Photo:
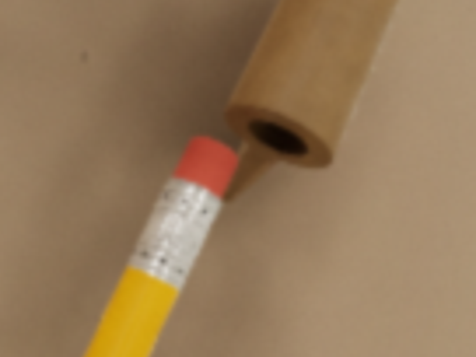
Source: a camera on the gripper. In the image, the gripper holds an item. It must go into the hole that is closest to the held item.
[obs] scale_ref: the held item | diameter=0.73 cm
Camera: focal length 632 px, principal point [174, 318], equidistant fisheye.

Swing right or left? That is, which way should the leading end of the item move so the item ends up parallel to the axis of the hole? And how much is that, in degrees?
0°

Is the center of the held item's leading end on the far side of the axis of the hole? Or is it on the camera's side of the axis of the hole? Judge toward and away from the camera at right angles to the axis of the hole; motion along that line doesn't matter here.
camera's side

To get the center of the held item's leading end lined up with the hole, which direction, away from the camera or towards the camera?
away

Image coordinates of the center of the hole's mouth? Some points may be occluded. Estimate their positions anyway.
[277, 138]

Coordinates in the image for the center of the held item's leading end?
[215, 148]

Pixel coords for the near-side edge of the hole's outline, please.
[284, 127]

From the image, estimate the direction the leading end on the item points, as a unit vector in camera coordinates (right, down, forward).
[0.42, -0.90, 0.06]

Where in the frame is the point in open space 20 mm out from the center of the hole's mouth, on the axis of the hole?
[215, 271]

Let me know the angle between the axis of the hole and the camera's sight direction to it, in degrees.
68°

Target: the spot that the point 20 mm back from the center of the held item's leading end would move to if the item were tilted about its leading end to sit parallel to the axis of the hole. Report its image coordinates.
[146, 291]

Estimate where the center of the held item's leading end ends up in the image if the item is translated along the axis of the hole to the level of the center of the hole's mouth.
[236, 107]
